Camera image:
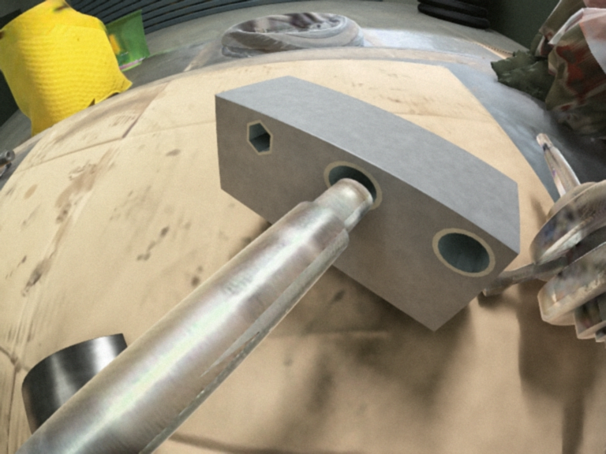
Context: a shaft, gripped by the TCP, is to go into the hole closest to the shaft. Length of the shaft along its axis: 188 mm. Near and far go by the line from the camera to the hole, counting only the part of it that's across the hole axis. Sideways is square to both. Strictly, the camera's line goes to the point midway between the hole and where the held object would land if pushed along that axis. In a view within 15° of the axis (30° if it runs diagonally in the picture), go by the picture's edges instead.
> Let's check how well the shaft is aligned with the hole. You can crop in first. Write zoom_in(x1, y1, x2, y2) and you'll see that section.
zoom_in(190, 100, 440, 350)
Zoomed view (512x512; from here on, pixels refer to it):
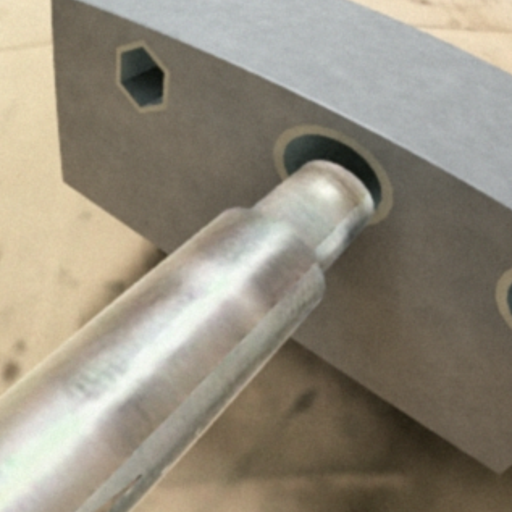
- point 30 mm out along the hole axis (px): [204, 288]
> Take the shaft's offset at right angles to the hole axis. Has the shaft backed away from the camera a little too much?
No
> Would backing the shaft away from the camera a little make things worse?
No
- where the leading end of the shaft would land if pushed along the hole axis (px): [355, 174]
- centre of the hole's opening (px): [330, 176]
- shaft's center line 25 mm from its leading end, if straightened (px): [227, 294]
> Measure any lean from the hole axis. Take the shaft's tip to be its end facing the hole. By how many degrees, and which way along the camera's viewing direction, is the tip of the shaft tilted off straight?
2.2° toward the camera
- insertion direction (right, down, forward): [0.60, -0.53, 0.60]
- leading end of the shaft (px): [336, 192]
